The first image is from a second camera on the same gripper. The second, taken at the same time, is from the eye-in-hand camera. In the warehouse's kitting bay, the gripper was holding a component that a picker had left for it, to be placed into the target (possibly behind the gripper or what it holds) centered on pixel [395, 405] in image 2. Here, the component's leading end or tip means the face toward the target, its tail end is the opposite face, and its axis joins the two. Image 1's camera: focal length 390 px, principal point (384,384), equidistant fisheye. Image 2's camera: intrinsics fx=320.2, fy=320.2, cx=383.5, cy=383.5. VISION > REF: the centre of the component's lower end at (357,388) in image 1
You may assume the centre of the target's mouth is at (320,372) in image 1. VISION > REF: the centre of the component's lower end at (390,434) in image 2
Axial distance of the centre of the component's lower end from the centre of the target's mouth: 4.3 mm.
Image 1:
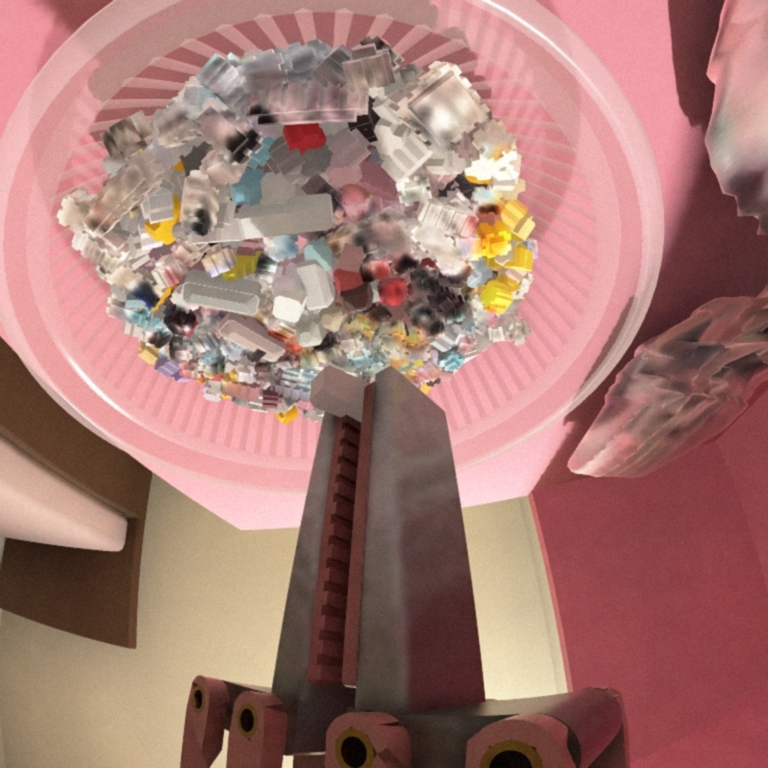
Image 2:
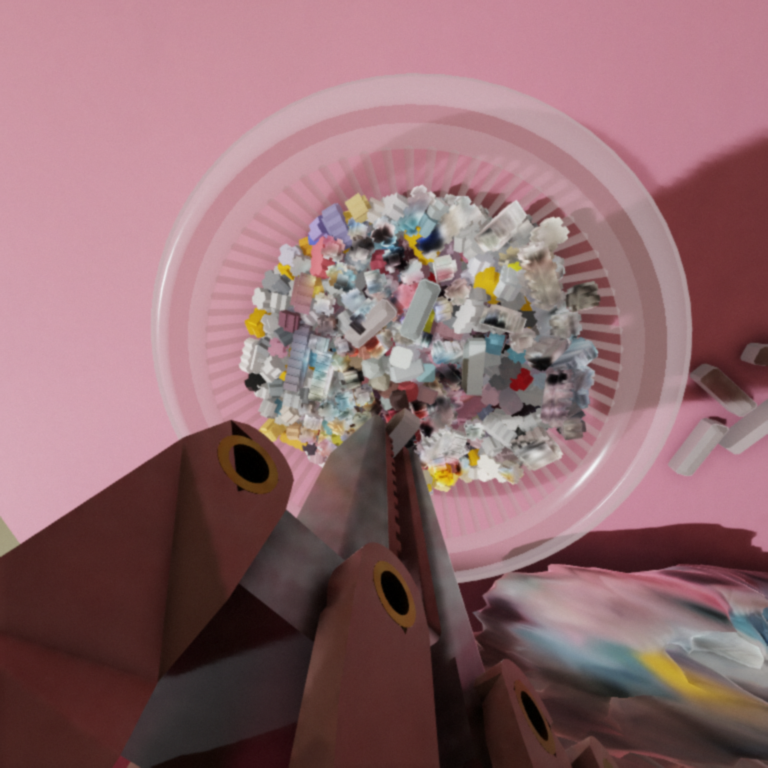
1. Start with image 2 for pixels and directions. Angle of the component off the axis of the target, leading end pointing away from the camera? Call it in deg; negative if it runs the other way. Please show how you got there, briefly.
Leading end at (390,434)
10 mm back along its center line: (389,451)
If it were straight, that would be at (387,453)
The difference has a component of 2.3 px towards the camera
At about 3.05 px/mm, that's 2.3 / 3.05 = 0.8 mm
Its tail end leans asin(0.8 / 10) = 5° that way, so its leading end points away from the camera
So: 5
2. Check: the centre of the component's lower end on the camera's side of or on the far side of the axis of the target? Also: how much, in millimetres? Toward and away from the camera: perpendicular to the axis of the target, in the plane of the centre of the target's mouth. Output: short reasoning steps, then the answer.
Image 2: leading end at (390,434), target at (395,405)
Image 1: leading end at (357,388), target at (320,372)
Let g be the gap along the axis, d the offset away from image 2's camera, and s the offset to the right in image 2
s ≈ 0.1 mm
In image 2 it looks 9.1 mm out along the axis: 0.44 g + 0.9 d = 9.1
In image 1 it looks 3.6 mm out along the axis: 0.79 g + 0.03 d - 0.62 s = 3.6
Solving: g = 4.3 mm, d = 8.0 mm
So: Far side, 8.0 mm
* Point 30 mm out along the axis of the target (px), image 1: (322,503)
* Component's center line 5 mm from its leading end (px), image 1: (357,407)
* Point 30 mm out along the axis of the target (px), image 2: (384,463)
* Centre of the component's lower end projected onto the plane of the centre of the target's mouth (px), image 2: (392,427)
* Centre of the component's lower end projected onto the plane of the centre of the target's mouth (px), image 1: (356,373)
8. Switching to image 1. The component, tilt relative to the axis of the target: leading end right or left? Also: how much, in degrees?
Right, 4°
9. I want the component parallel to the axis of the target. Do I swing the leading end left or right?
Left
